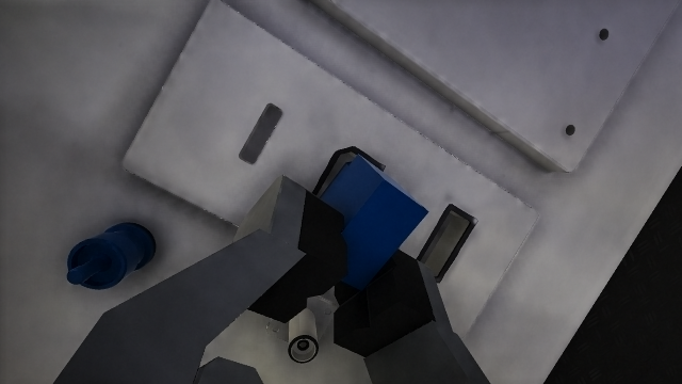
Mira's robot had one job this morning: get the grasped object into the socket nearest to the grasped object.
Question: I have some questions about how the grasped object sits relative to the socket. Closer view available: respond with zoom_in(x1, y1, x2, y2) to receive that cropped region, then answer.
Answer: zoom_in(240, 100, 420, 280)
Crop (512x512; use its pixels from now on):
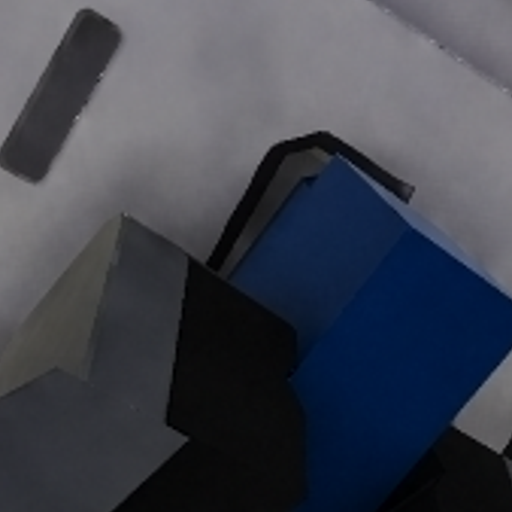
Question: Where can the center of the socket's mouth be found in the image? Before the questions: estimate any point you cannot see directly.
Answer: (298, 249)
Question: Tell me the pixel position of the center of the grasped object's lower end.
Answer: (293, 252)
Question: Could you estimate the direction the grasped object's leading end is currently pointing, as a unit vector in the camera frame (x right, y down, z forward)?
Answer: [-0.20, -0.37, 0.91]
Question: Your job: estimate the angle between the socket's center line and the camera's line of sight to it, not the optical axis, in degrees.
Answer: 12
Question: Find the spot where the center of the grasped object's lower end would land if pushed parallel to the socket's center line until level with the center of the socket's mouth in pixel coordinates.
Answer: (286, 247)
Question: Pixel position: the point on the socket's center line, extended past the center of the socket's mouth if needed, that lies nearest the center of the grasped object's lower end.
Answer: (306, 255)
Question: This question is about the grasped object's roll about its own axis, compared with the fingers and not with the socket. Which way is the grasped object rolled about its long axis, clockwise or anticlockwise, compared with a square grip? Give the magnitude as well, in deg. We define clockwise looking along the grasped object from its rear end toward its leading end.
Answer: 1° anticlockwise
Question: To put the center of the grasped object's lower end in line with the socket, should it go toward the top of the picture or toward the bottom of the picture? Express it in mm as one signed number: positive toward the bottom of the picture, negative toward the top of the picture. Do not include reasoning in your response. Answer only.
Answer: 0.2
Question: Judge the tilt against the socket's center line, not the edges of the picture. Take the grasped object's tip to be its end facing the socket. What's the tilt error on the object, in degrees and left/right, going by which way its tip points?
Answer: 3° left
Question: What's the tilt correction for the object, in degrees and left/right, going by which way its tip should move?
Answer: 3° right
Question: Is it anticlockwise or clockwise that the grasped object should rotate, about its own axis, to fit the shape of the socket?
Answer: Anticlockwise
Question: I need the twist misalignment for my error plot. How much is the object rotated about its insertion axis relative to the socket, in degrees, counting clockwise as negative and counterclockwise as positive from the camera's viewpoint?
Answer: -4°
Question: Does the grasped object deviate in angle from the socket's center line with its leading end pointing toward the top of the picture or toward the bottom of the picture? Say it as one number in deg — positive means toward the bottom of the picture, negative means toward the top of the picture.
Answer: -14
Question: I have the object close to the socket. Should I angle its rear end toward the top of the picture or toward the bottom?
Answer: Top
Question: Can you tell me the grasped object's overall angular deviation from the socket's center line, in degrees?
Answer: 14
